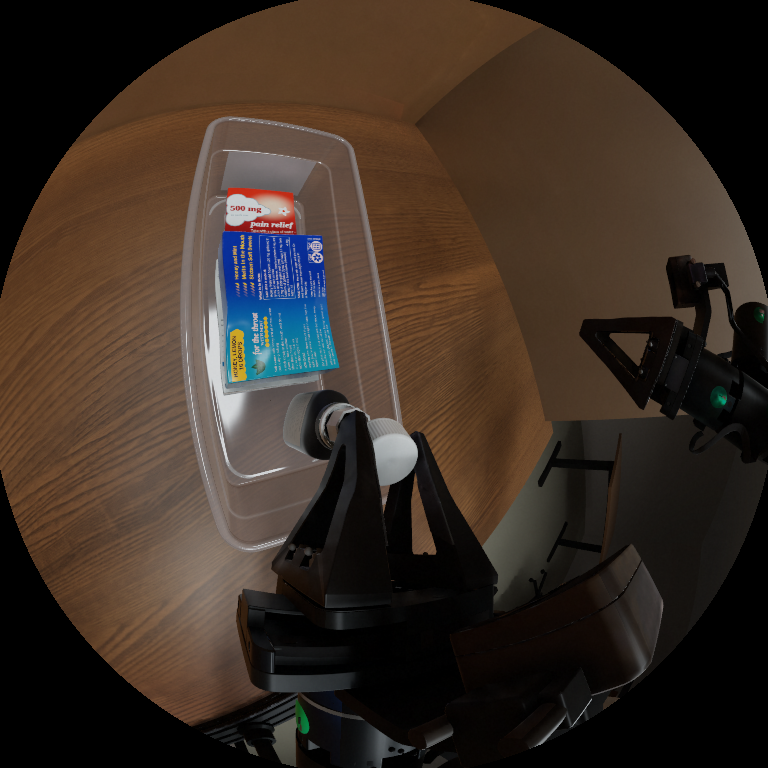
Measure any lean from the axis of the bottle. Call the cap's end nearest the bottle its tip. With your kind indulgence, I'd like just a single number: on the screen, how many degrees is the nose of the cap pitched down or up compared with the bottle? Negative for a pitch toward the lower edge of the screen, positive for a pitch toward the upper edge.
+26°
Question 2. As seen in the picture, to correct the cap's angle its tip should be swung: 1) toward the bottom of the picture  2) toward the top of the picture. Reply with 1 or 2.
1
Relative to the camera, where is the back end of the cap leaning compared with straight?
Toward the camera
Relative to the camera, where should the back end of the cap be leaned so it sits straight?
Away from the camera
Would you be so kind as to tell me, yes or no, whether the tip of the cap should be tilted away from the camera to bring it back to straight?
No
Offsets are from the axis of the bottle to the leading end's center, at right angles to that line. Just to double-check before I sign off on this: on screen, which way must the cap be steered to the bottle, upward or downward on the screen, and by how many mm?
Upward, 6.1 mm
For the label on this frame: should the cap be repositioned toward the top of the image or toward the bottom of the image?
Top
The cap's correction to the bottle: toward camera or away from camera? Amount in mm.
Toward camera, 1.7 mm.
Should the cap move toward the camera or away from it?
toward
